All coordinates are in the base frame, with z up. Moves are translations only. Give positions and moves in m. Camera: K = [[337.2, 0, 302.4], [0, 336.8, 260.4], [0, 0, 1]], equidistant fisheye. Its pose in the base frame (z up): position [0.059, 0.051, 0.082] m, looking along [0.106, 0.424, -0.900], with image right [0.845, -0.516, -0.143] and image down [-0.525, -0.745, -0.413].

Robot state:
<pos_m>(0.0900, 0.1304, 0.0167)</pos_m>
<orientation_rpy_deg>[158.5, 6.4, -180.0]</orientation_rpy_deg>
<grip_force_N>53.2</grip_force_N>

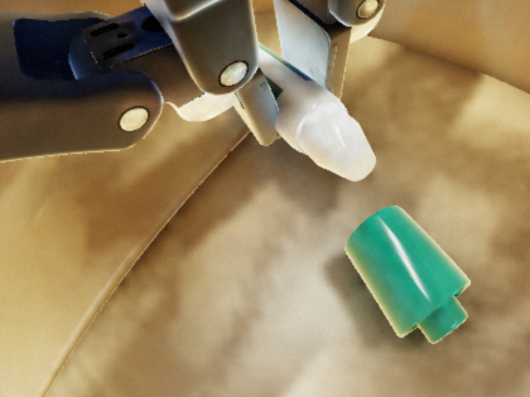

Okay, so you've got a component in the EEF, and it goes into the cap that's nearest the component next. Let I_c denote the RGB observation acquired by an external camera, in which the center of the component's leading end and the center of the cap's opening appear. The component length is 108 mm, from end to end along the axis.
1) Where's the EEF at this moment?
(0.0900, 0.1304, 0.0167)
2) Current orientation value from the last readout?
[158.5, 6.4, -180.0]
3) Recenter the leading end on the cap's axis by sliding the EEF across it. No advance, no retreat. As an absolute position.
(0.0849, 0.1307, 0.0097)
